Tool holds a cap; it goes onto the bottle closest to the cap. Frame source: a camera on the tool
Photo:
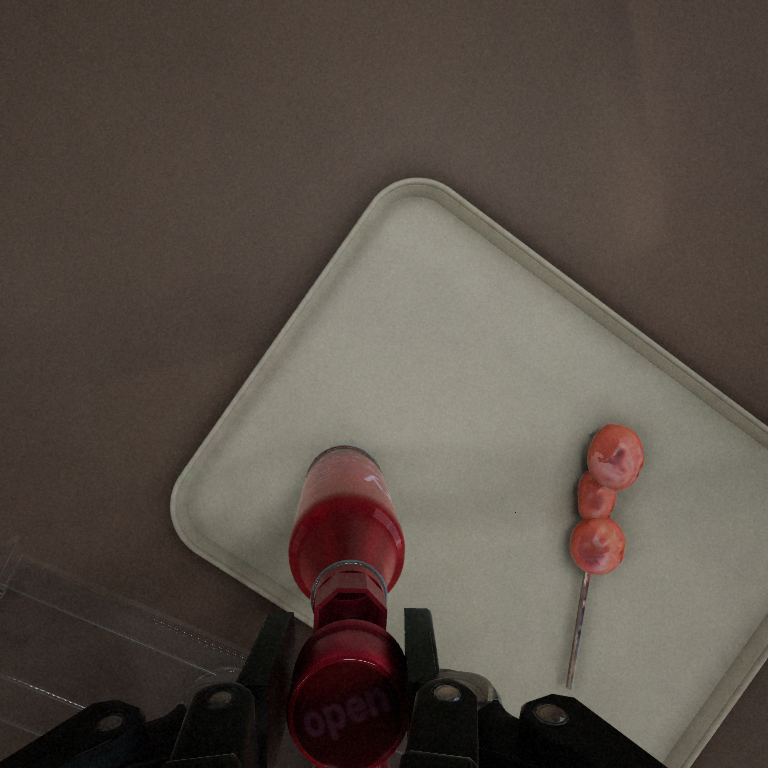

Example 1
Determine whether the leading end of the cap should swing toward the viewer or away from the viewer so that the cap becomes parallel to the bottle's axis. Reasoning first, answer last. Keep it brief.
Leading end at (351, 676)
10 mm back along its center line: (349, 697)
If it were straight, that would be at (352, 700)
The difference has a component of 2.8 px toward the viewer
At about 4.08 px/mm, that's 2.8 / 4.08 = 0.7 mm
Its rear end leans asin(0.7 / 10) = 4° that way, so its leading end points away from the viewer
Answer: Toward

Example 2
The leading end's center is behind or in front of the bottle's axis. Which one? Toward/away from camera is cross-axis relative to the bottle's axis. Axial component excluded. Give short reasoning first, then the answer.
Leading end at (351, 676), bottle at (350, 623)
Gap along the axis ≈ 30.4 mm
Pushed straight on, it lands at (349, 620)
Its miss has a component of 3.3 px toward the viewer
Scale that way ≈ 3.17 px/mm
Offset = 3.3 / 3.17 = 1.0 mm
Answer: In front
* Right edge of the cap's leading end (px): (408, 674)
